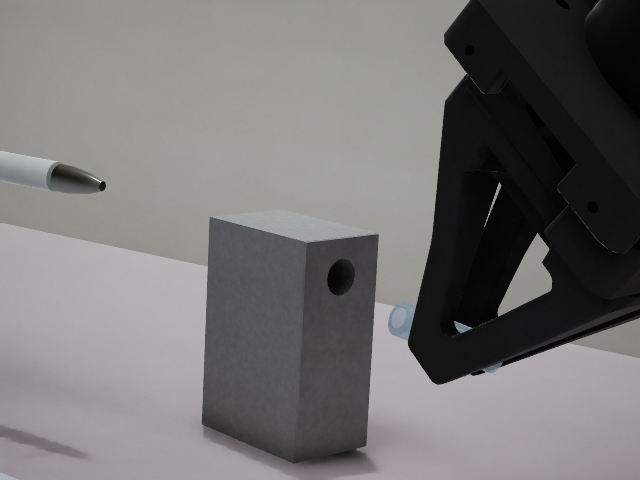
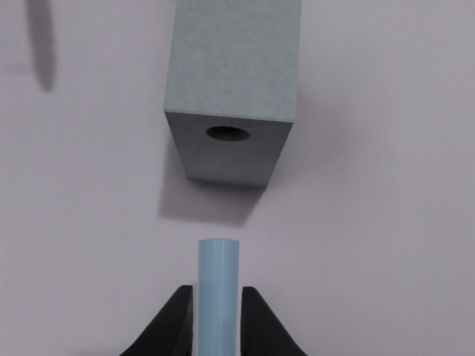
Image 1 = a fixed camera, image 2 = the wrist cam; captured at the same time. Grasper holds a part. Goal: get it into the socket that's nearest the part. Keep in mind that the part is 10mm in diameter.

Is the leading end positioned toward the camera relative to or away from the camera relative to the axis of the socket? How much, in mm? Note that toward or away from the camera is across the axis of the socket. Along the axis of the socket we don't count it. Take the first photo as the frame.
away, 2 mm

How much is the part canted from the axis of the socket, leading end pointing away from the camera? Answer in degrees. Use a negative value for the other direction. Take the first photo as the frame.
-6

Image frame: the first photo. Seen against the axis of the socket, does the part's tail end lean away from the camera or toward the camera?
away

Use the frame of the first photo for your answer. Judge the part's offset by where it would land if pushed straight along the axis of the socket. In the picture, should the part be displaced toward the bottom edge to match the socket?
No

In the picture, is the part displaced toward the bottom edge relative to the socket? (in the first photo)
Yes

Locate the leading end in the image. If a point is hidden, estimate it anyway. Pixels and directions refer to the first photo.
(398, 318)

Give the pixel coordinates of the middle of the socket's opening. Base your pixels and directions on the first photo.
(341, 277)

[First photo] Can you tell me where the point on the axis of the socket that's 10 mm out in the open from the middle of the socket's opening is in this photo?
(365, 284)

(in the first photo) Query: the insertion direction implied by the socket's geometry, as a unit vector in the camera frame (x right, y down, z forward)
[-0.66, -0.17, 0.73]

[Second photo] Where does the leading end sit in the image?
(218, 238)

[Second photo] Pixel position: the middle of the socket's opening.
(227, 134)

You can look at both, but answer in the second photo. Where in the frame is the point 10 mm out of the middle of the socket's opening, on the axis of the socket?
(224, 175)

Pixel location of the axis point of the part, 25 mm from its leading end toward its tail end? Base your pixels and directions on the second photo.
(216, 347)

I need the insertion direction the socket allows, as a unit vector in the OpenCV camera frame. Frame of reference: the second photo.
[0.08, -0.97, 0.24]

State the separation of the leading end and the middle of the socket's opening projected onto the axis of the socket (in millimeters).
24 mm

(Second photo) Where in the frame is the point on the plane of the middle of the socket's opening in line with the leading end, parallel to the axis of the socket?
(227, 143)

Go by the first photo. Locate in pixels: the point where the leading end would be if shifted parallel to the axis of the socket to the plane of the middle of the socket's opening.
(339, 300)

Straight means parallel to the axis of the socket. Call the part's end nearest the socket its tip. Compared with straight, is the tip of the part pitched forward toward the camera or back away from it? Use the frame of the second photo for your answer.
The tip is pitched forward toward the camera.

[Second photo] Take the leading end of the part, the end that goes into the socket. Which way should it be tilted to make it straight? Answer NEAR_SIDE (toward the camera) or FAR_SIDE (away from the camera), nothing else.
FAR_SIDE
